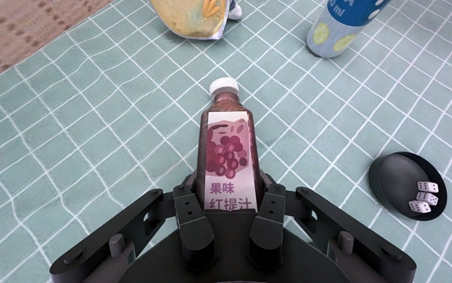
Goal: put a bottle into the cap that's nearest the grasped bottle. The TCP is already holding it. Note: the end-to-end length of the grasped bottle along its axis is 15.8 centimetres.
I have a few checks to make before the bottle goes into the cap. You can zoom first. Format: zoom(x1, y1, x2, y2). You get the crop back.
zoom(150, 60, 310, 220)
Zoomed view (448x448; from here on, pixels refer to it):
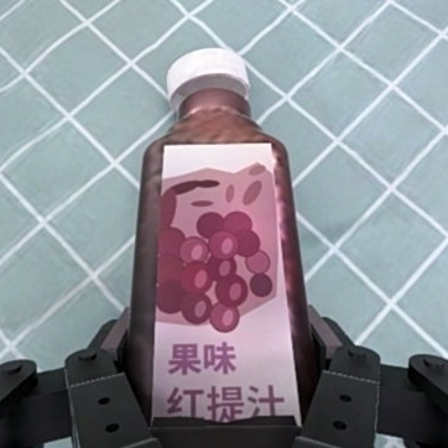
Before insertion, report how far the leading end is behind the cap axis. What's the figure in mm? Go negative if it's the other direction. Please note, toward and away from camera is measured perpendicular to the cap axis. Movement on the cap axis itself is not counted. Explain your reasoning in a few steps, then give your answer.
Leading end at [214, 116], cap at [210, 98]
Gap along the axis ≈ 11.6 mm
Pushed straight in, it lands at [210, 95]
Its miss has a component of 3.3 px toward the viewer
Scale that way ≈ 1.12 px/mm
Offset = 3.3 / 1.12 = 2.9 mm
=> -2.9
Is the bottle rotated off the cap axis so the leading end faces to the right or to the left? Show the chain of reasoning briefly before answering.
Leading end at [214, 116]
50 mm back along its center line: [217, 204]
If it were straight, that would be at [232, 214]
The difference has a component of 12.8 px to the left
At about 2.27 px/mm, that's 12.8 / 2.27 = 5.6 mm
Its tail end leans asin(5.6 / 50) = 6° that way, so its leading end points to the right
=> Right
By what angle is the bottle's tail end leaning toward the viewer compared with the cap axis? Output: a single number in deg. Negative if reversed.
+15
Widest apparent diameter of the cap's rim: 73 px
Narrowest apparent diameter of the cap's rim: 41 px
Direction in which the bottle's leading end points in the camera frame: [-0.02, -0.89, 0.46]
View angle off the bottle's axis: 46 deg
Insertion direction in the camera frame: [-0.16, -0.96, 0.23]
